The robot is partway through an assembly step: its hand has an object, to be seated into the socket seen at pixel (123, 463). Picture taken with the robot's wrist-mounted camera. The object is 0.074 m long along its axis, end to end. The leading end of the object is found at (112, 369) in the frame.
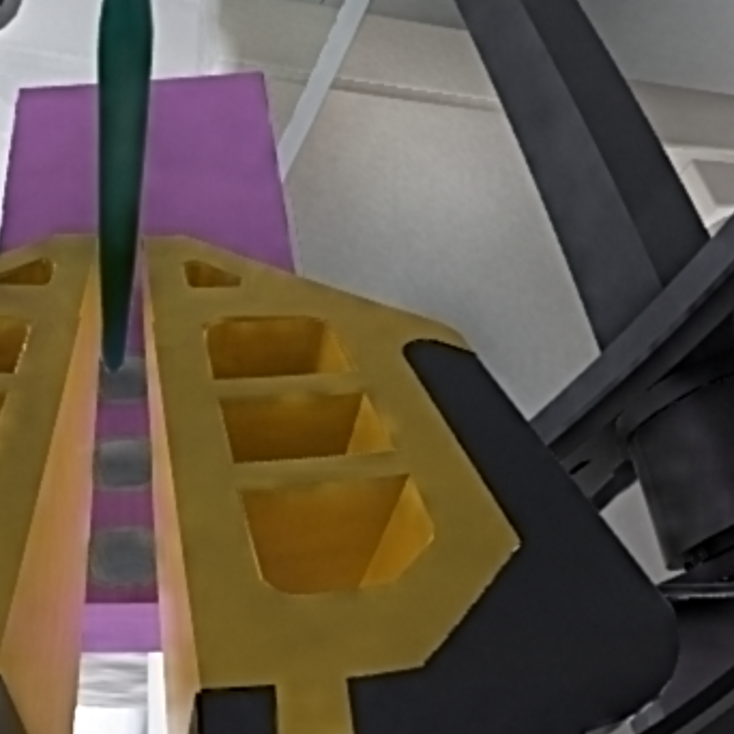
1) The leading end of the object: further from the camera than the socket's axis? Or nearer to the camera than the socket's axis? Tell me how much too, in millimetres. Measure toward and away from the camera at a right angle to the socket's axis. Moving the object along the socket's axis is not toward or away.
further, 6.4 mm
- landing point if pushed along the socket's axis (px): (124, 421)
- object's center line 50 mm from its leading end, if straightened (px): (52, 87)
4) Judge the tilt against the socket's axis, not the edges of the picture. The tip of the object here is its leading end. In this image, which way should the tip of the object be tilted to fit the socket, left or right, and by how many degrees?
Right, 8 degrees
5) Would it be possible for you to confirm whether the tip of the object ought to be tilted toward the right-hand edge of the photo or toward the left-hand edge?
It ought to be tilted toward the right-hand edge.
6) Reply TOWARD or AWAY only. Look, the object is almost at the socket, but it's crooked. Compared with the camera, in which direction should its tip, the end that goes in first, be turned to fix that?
AWAY
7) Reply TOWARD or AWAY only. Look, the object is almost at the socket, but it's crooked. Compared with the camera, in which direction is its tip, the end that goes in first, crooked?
TOWARD
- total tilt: 8°
